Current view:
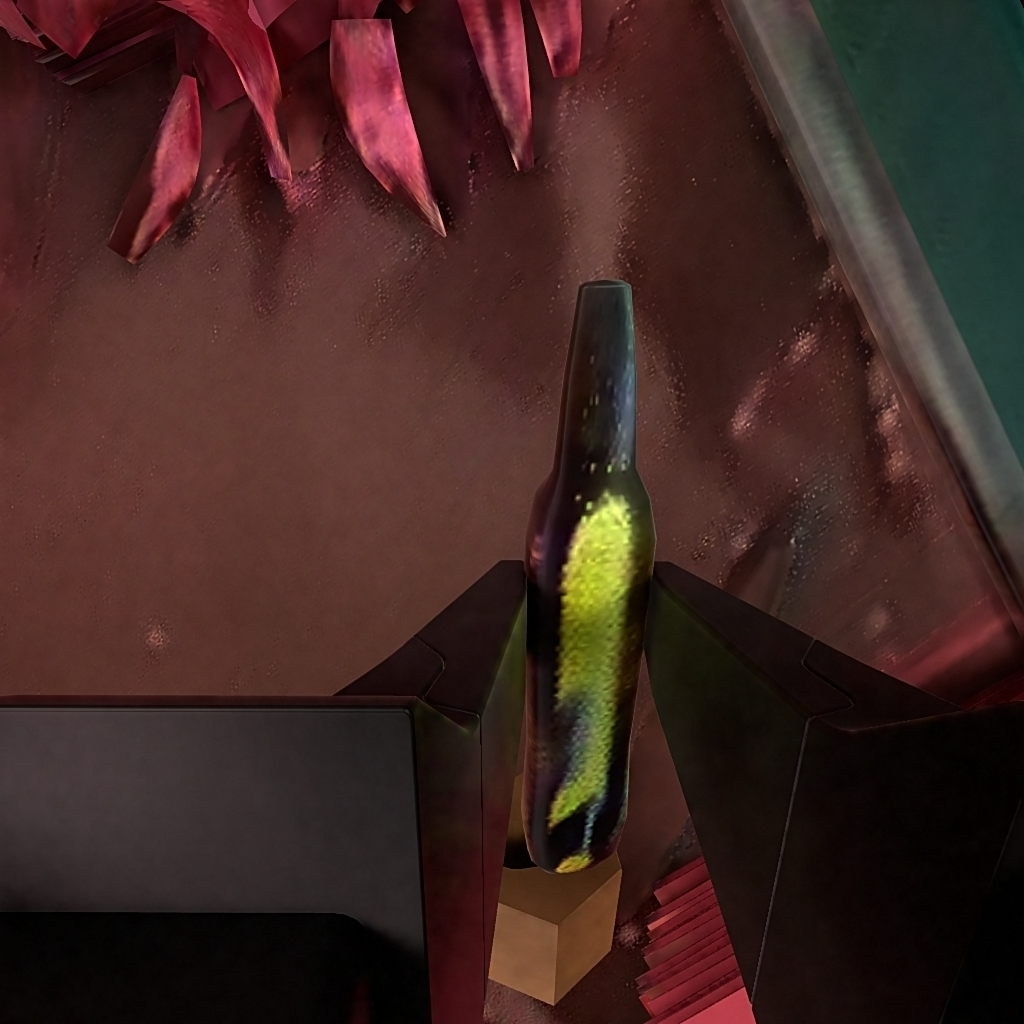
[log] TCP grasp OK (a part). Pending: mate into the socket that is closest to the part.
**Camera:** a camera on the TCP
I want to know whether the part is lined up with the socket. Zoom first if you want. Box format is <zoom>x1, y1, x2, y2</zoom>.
<zoom>350, 524, 850, 1024</zoom>
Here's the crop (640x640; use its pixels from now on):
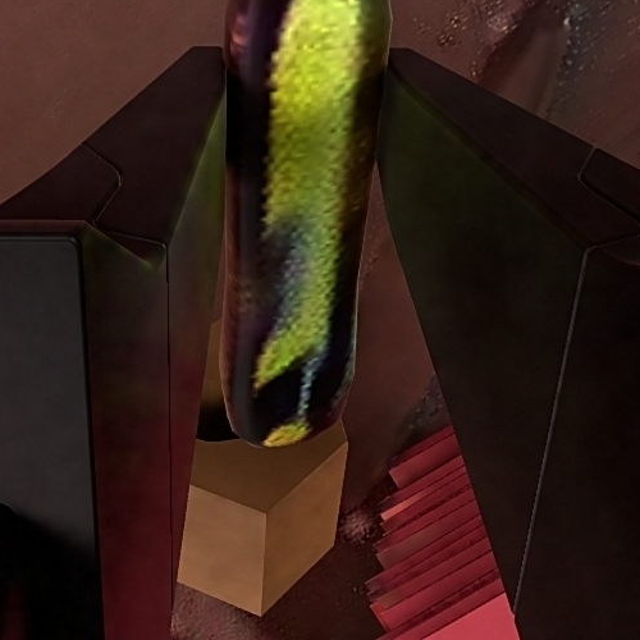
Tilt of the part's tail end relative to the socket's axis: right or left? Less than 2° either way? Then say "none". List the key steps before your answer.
Leading end at (282, 431)
50 mm back along its center line: (298, 188)
If it were straight, that would be at (297, 208)
The difference has a component of 0.6 px right
At about 8.06 px/mm, that's 0.6 / 8.06 = 0.1 mm
Its tail end leans asin(0.1 / 50) = 0° that way
So: none
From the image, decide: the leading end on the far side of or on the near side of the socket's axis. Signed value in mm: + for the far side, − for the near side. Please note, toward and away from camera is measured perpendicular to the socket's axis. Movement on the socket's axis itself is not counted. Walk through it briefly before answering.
Leading end at (282, 431), socket at (243, 404)
Gap along the axis ≈ 16.8 mm
Pushed straight in, it lands at (278, 488)
Its miss has a component of 79.7 px to the near side
Scale that way ≈ 5.72 px/mm
Offset = 79.7 / 5.72 = 13.9 mm
So: -13.9
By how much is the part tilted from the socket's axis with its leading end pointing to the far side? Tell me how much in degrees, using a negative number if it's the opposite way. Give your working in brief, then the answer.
Leading end at (282, 431)
50 mm back along its center line: (298, 188)
If it were straight, that would be at (297, 208)
The difference has a component of 20.4 px to the far side
At about 6.03 px/mm, that's 20.4 / 6.03 = 3.4 mm
Its tail end leans asin(3.4 / 50) = 4° that way, so its leading end points to the near side
So: -4
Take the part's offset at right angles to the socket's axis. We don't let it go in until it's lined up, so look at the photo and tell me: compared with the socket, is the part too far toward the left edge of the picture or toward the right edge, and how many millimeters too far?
Toward the right edge, 6.6 mm
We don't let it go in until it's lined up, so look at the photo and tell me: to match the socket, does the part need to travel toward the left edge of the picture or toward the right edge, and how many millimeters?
Toward the left edge, 6.6 mm
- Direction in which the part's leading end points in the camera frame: [0.00, 0.87, 0.50]
